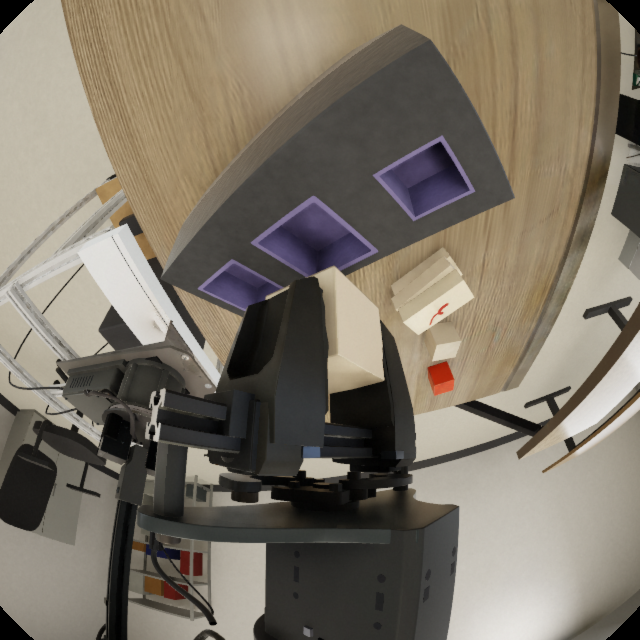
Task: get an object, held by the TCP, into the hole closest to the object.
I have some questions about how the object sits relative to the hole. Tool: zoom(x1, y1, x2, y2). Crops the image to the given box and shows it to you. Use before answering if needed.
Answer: zoom(230, 180, 460, 410)
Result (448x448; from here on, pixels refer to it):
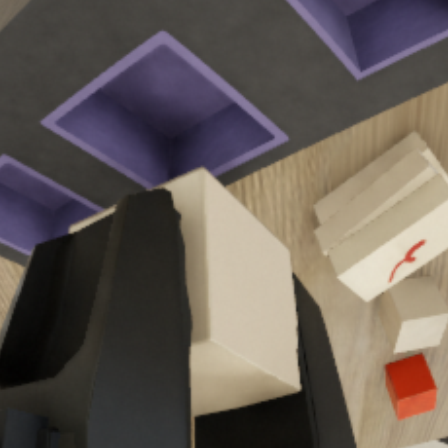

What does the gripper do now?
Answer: Tilt the object's back end 3 deg left, pivoting on its leading end. Twist it 8 deg counterclockwise, as seen from its back end. Move the object 4.6 mm left. Then slide it straight in.

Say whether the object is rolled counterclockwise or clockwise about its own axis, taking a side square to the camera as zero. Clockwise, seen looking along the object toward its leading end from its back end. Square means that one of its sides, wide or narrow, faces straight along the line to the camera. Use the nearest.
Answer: Counterclockwise

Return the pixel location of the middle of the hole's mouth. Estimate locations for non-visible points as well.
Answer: x=165, y=128

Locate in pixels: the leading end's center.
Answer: x=182, y=235

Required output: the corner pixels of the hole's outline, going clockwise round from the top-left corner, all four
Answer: x=53, y=123, x=162, y=41, x=276, y=137, x=167, y=193

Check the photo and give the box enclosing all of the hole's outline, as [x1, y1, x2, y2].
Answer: [53, 41, 276, 193]

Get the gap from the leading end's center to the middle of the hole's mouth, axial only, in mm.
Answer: 25.9 mm

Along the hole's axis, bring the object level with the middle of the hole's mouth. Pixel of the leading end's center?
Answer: x=187, y=128
